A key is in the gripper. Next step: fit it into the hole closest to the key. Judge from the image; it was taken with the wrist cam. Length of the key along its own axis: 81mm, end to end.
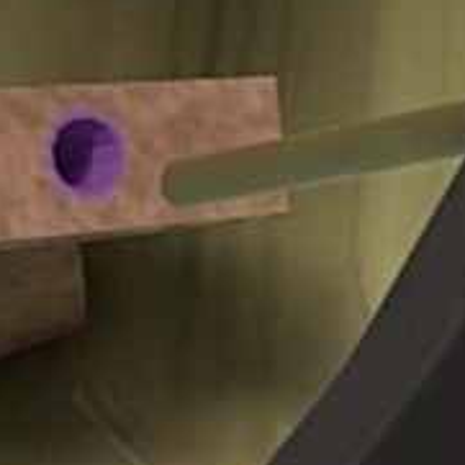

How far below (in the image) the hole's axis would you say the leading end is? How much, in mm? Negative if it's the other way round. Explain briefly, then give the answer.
Leading end at (179, 184), hole at (86, 154)
Gap along the axis ≈ 13.9 mm
Pushed straight in, it lands at (96, 197)
Its miss has a component of 44.3 px down in the image
Scale that way ≈ 10.65 px/mm
Offset = 44.3 / 10.65 = 4.2 mm
So: +4.2
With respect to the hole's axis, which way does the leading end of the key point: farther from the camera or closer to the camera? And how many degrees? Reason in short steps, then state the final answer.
If it were straight, the key would be seen about 34° from end-on
It's seen about 43° from end-on
Its back end leans 43 - 34 = 9° farther from the camera, so its leading end points closer to the camera
So: Closer, 9°
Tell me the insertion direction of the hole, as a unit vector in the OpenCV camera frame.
[-0.68, 0.15, 0.72]
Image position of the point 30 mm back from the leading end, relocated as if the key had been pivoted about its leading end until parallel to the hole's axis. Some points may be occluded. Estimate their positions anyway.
(391, 150)
